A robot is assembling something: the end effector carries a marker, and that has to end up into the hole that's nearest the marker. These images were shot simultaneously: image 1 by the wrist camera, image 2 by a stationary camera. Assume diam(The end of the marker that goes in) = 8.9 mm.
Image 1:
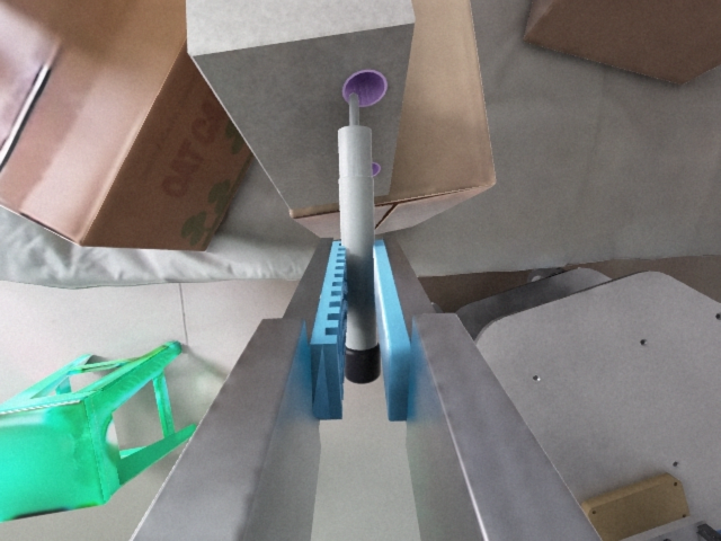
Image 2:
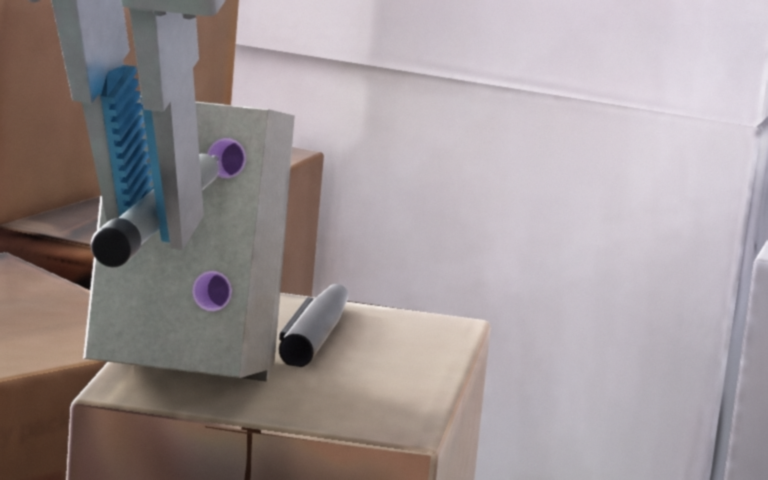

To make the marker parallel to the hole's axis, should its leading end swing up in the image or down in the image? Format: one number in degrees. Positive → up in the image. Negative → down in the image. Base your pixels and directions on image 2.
-19
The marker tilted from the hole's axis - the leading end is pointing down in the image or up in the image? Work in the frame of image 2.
up
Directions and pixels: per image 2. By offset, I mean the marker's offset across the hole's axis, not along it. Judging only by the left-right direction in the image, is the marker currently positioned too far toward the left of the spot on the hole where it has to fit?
Yes
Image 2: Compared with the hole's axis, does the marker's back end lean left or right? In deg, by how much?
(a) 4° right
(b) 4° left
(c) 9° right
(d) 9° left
d
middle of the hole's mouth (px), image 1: [364, 89]
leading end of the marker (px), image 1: [353, 93]
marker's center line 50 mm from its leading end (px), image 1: [359, 279]
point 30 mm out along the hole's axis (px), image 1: [383, 193]
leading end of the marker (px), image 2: [216, 158]
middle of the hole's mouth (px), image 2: [226, 158]
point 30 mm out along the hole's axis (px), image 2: [203, 155]
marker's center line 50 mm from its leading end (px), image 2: [151, 212]
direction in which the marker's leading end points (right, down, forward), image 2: [0.30, -0.34, 0.89]
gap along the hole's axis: 0.0 cm
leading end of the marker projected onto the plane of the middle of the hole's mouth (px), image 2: [216, 158]
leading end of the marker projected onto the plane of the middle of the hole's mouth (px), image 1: [353, 92]
